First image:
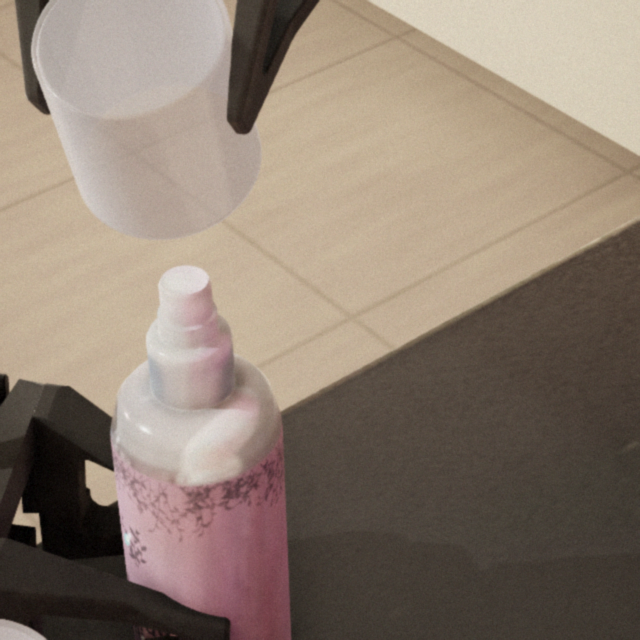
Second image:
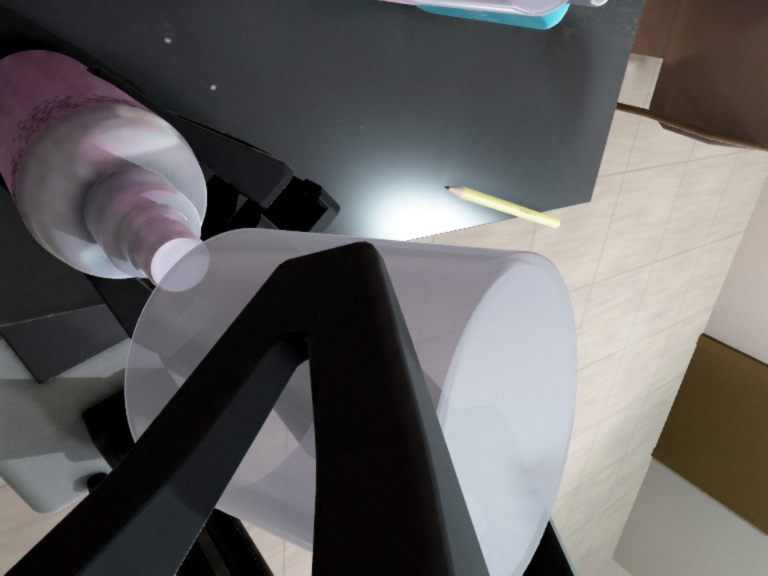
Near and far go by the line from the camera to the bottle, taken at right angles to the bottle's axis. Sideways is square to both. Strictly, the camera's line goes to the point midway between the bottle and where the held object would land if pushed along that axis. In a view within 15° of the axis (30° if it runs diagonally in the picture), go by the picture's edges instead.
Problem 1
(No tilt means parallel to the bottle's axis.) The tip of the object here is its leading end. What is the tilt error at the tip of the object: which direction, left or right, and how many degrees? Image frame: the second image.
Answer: Left, 23°

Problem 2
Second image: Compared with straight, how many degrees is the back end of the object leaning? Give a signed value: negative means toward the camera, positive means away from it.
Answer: -4°

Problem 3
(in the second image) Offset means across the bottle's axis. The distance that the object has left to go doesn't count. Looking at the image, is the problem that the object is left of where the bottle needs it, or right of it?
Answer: It's left of it.

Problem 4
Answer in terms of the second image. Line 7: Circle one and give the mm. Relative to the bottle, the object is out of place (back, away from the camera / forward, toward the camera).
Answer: Back, away from the camera, 2.6 mm

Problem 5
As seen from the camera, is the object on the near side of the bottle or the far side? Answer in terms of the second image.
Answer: far
